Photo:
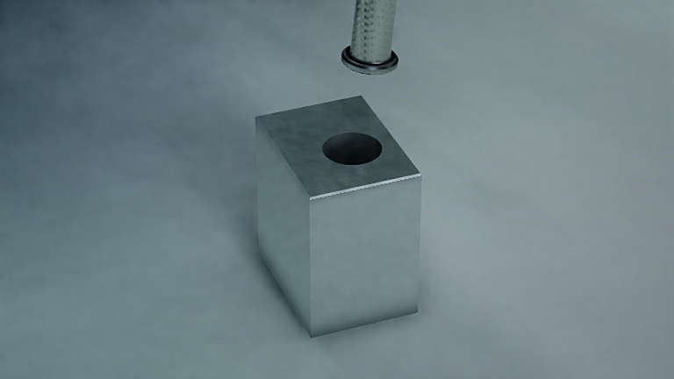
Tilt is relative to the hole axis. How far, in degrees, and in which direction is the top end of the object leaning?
6° to the right

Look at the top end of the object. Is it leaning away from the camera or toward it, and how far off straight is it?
Away from the camera, 4 degrees

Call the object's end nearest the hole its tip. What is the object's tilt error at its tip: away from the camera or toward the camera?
The tip is off by 4° toward the camera.

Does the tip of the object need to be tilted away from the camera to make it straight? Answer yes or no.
yes

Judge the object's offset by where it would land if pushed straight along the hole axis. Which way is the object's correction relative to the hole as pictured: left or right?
Left

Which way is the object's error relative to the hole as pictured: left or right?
Right

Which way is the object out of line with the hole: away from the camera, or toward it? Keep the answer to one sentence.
It is out of line away from the camera.

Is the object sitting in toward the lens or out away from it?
out

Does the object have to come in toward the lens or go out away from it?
in
